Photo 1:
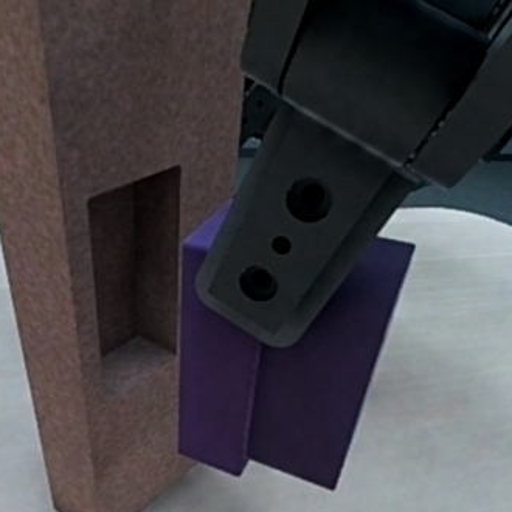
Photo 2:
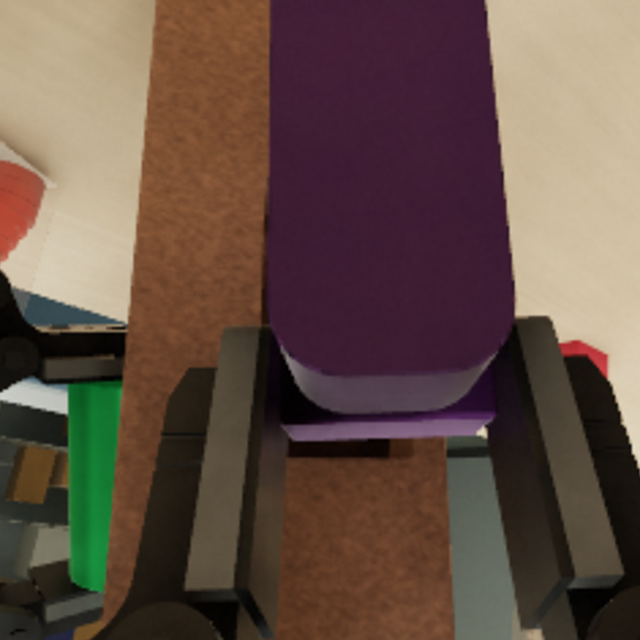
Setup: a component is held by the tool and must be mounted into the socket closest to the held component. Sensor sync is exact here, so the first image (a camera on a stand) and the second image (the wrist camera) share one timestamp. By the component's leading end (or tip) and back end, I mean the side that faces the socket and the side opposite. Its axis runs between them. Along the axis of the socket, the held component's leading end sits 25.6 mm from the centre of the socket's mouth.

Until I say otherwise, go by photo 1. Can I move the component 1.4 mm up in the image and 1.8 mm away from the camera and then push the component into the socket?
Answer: Not yet. Tilt the component's back end 9 degrees down in the image and 11 degrees toward the camera, pivoting on its leading end. Then make that move, and slide it straight in.
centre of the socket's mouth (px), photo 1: (140, 292)
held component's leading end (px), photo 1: (207, 330)
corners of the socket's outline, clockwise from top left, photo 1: (86, 198), (181, 163), (176, 356), (104, 405)
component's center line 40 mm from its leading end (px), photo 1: (369, 378)
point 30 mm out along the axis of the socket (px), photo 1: (226, 333)
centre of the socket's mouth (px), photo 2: (337, 313)
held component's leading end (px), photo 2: (377, 269)
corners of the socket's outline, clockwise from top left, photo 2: (265, 176), (404, 192), (413, 459), (256, 457)
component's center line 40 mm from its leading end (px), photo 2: (384, 138)
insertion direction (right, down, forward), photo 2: [-0.24, 0.26, 0.94]
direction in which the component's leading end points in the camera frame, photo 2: [0.00, 0.27, 0.96]
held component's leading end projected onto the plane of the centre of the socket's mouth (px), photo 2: (347, 314)
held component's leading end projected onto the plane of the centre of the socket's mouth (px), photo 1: (134, 295)
